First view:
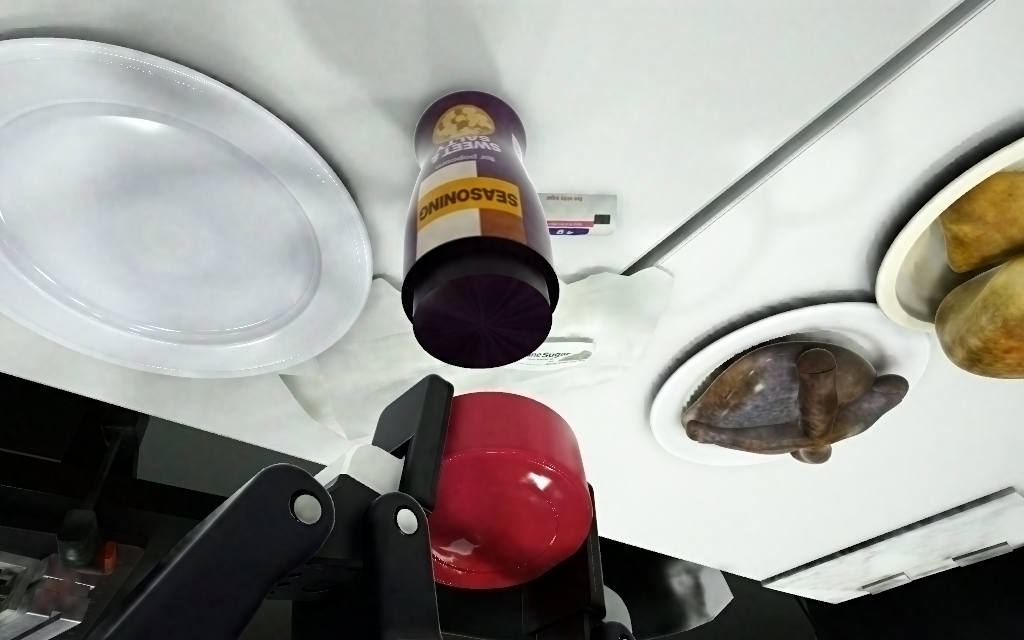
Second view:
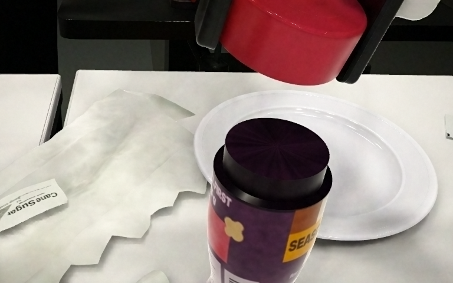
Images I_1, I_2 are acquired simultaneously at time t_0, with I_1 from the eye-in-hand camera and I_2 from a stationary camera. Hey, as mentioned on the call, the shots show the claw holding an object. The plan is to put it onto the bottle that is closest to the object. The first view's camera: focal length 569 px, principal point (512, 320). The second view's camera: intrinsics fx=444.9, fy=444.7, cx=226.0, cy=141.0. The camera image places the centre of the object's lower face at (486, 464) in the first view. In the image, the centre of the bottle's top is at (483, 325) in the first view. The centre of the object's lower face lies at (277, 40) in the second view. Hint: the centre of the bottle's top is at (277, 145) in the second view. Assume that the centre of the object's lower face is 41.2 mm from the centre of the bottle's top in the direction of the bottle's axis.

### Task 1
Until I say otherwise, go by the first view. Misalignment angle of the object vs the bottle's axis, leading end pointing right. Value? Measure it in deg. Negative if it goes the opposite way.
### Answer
1
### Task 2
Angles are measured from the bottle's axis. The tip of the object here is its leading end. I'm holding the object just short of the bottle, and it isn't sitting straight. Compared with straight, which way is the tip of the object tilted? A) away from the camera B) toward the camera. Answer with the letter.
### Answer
A
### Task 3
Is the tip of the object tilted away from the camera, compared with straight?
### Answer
Yes
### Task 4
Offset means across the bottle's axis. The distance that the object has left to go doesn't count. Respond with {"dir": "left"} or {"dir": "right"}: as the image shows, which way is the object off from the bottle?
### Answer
{"dir": "left"}
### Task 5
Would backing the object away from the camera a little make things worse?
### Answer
Yes
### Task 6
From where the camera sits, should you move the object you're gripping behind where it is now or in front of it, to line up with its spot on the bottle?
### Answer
In front
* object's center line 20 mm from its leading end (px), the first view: (489, 527)
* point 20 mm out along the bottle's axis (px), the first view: (486, 378)
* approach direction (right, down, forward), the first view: [-0.09, -0.73, 0.68]
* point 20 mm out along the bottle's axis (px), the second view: (286, 102)
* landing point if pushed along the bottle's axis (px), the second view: (261, 134)
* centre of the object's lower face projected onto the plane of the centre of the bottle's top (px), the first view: (479, 345)
